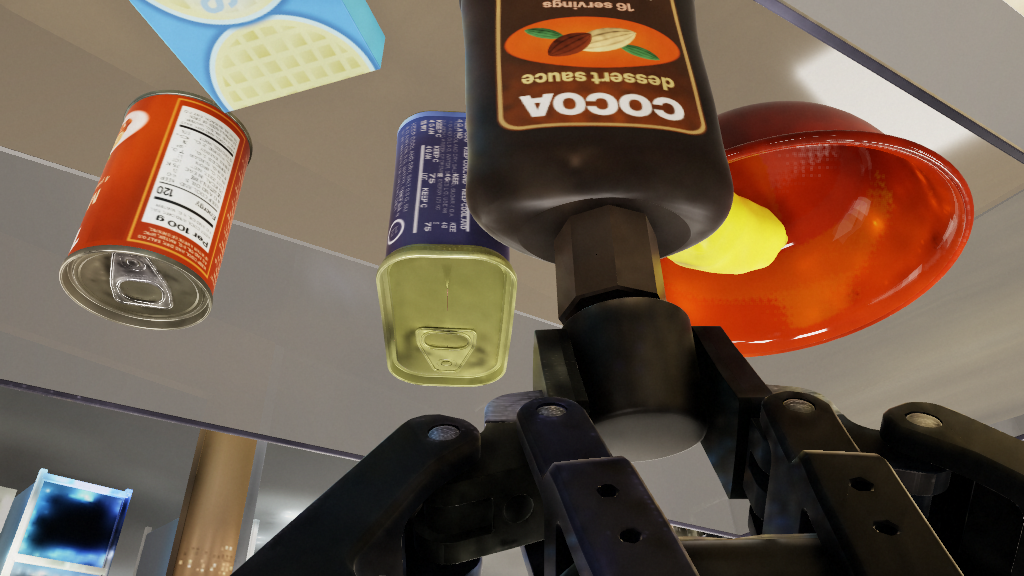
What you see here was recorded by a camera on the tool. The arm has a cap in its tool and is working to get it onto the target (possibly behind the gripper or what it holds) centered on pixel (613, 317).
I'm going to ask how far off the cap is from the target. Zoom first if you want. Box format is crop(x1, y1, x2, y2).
crop(480, 190, 760, 470)
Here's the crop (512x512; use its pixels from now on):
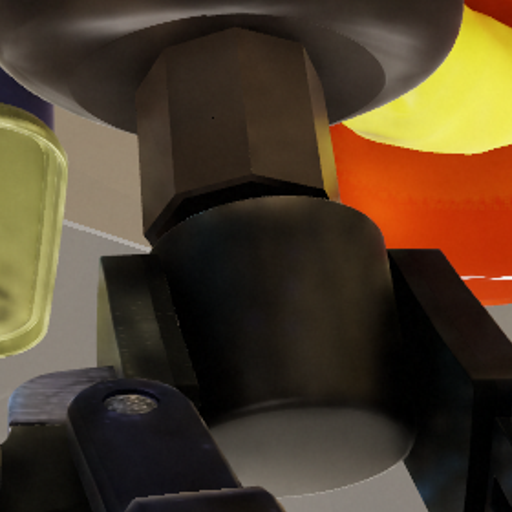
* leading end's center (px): (263, 258)
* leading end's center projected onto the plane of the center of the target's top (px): (261, 241)
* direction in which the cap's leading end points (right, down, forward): [-0.03, -0.84, 0.55]
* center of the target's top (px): (244, 232)
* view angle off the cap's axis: 61 deg

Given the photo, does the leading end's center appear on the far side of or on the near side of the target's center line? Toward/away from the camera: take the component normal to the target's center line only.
far side

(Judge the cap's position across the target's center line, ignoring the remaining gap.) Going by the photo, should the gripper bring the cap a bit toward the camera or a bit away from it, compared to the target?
A bit toward the camera, 2.4 mm.
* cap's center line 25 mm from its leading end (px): (287, 445)

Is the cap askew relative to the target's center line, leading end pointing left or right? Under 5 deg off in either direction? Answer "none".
none
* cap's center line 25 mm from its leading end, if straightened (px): (284, 443)

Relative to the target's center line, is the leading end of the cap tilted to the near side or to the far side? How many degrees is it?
near side, 2 deg
